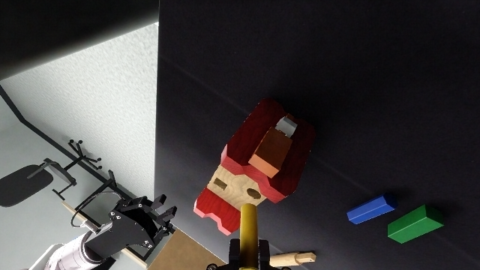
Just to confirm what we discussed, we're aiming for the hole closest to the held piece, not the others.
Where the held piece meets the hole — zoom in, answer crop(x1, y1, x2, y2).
crop(190, 160, 290, 260)
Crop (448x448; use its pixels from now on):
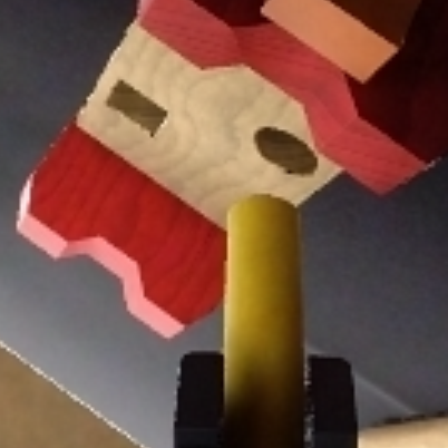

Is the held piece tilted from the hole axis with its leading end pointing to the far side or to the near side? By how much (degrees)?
Far side, 6°

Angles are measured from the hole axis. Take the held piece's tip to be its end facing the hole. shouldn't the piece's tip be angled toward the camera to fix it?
yes

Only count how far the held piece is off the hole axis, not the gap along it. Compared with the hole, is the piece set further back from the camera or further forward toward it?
Further forward

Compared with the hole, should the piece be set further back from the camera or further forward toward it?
Further back

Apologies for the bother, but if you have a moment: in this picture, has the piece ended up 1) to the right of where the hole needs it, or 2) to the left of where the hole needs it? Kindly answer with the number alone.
1

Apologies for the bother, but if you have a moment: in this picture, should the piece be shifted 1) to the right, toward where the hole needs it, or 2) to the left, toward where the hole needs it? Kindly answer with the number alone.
2

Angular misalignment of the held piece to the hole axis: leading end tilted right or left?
Left

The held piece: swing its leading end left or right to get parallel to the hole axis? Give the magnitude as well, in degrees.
Right, 24°

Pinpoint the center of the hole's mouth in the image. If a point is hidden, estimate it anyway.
[285, 152]

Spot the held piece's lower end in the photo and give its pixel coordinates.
[264, 211]

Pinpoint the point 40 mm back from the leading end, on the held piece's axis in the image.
[263, 410]

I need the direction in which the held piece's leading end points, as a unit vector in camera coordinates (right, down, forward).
[0.04, -0.67, 0.74]

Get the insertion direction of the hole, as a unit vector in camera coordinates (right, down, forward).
[0.46, -0.61, 0.65]

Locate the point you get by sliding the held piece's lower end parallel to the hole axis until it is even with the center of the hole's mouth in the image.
[295, 151]
